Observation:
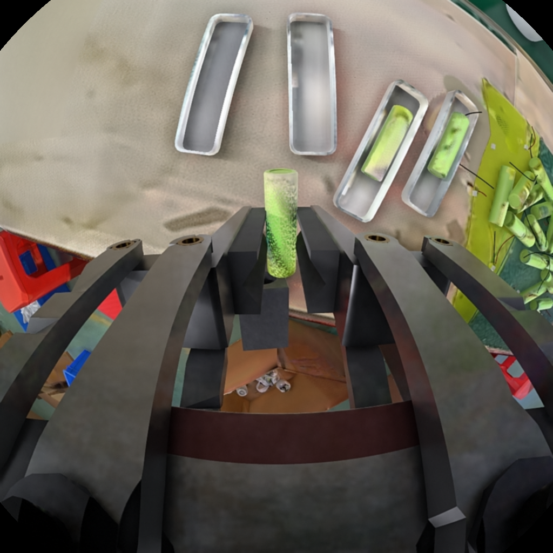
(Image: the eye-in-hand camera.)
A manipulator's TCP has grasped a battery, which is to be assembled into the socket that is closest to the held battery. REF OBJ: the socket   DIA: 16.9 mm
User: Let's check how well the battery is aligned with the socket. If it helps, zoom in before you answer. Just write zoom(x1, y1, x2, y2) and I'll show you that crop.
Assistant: zoom(180, 150, 370, 340)
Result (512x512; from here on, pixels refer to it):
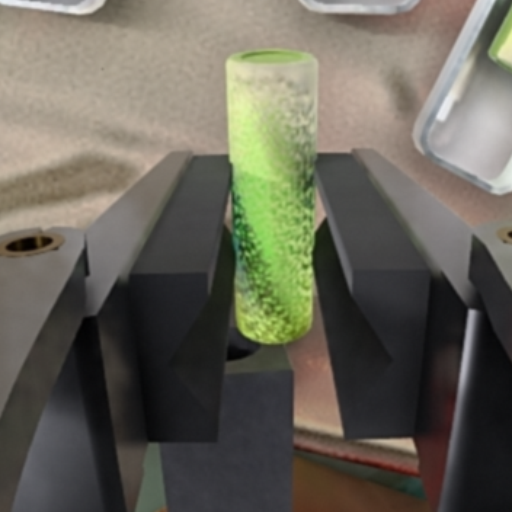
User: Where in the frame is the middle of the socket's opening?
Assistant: (221,343)
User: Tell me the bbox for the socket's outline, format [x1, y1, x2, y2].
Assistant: [180, 326, 262, 362]
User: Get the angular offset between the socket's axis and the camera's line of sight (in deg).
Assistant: 64.3°
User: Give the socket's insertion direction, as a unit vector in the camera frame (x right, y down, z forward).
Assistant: [0.01, 0.90, 0.43]
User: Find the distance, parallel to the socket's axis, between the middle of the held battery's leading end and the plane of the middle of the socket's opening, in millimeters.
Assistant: 6.7 mm
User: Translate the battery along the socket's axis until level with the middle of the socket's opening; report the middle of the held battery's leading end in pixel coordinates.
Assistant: (274,354)
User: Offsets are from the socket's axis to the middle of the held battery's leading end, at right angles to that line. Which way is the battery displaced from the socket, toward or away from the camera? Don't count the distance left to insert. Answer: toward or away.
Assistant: toward
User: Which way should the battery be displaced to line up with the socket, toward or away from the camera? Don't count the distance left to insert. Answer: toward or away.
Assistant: away
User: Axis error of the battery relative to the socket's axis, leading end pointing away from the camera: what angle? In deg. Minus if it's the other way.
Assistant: 10.1
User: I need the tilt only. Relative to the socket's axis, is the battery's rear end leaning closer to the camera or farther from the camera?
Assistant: Closer
